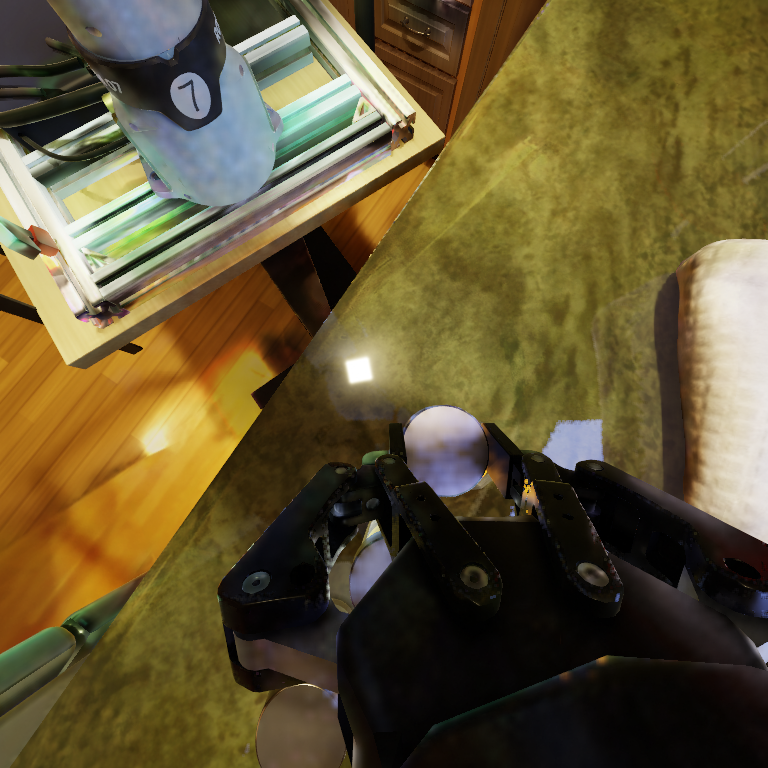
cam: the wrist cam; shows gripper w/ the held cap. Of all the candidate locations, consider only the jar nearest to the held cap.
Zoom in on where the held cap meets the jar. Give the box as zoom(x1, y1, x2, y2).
zoom(330, 330, 550, 550)
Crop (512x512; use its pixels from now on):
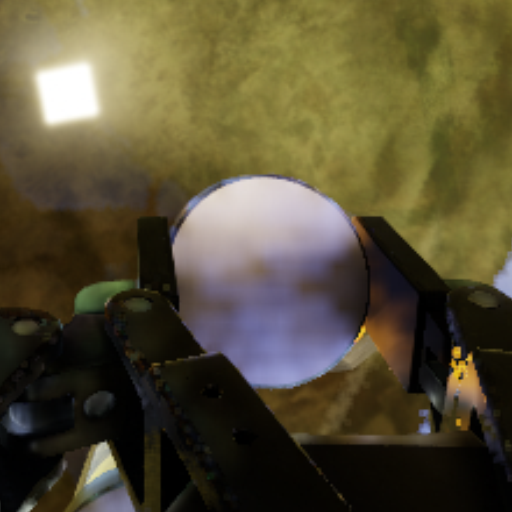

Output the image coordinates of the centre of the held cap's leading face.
[257, 274]

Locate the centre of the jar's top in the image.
[317, 287]

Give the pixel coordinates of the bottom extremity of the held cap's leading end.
[260, 378]

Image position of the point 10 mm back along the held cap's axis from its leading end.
[263, 275]

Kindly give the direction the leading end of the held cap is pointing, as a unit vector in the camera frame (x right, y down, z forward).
[0.05, 0.18, 0.98]

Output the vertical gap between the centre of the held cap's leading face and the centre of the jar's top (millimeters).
3.2 mm

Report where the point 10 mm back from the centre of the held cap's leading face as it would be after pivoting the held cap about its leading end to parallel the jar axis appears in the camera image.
[265, 275]

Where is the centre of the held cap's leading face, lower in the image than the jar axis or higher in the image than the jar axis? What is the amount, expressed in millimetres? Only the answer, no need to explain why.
higher, 3.0 mm

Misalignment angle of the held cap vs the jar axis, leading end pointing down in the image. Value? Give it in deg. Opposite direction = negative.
0

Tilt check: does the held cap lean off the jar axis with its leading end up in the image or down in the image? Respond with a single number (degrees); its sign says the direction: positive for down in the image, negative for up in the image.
0
